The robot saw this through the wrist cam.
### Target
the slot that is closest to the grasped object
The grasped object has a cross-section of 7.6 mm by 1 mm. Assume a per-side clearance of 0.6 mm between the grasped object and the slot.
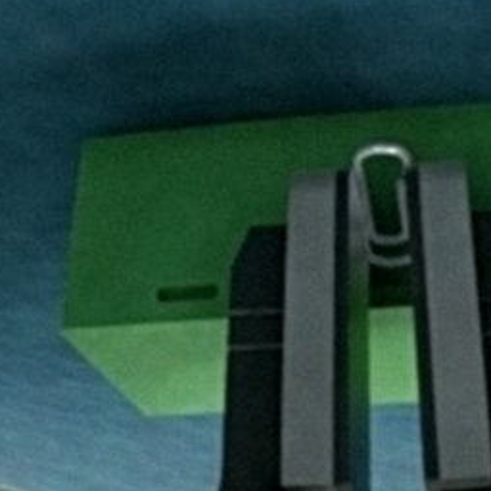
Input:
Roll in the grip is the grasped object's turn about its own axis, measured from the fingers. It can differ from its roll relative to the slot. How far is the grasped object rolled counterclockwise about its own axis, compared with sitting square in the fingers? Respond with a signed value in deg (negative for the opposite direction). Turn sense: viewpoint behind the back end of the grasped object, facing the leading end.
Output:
0
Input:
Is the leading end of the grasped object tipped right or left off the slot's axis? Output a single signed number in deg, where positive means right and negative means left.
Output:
-1
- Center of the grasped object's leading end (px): (394, 263)
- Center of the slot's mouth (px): (395, 278)
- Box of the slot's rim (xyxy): [363, 269, 428, 288]
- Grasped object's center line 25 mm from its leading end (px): (377, 164)
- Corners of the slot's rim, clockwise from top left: (363, 273), (428, 269), (428, 284), (363, 288)
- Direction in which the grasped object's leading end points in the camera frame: [0.04, 0.40, 0.92]
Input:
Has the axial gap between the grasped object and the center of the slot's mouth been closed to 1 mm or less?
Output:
Yes
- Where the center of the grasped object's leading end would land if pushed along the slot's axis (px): (394, 264)
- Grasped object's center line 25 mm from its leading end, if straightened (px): (372, 165)
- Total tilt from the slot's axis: 1°
